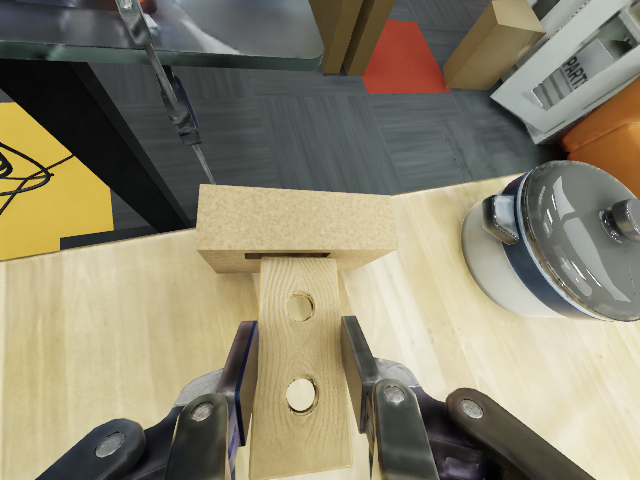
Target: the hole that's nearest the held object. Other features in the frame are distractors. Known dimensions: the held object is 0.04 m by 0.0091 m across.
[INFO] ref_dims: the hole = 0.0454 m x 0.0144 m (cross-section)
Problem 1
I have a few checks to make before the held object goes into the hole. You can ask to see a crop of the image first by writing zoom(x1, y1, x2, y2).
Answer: zoom(110, 150, 440, 480)
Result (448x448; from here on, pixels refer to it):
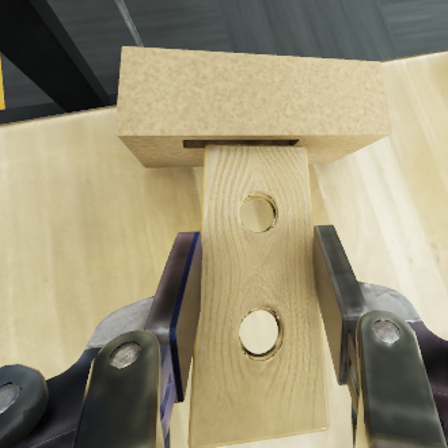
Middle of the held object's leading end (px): x=256, y=148
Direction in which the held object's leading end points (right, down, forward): [-0.05, -0.90, 0.43]
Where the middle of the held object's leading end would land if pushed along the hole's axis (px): x=255, y=143
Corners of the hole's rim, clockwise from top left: x=182, y=139, x=300, y=139, x=291, y=147, x=183, y=148

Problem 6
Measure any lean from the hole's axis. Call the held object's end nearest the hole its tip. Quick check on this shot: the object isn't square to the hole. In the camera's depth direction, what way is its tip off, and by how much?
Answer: Away from the camera, 8.6°
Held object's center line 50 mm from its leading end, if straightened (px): x=262, y=284
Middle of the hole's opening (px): x=241, y=143

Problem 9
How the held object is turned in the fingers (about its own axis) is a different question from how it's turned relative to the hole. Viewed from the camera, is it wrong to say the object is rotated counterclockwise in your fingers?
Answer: Yes

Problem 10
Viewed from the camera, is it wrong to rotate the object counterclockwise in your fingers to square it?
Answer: No

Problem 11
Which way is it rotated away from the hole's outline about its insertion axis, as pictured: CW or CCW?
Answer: CCW
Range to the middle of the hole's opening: 13.4 cm
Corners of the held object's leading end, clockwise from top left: x=204, y=142, x=306, y=145, x=301, y=153, x=205, y=151
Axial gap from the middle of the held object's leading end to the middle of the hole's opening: 2 mm

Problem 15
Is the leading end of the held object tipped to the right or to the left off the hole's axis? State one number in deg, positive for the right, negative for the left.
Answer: 1.7
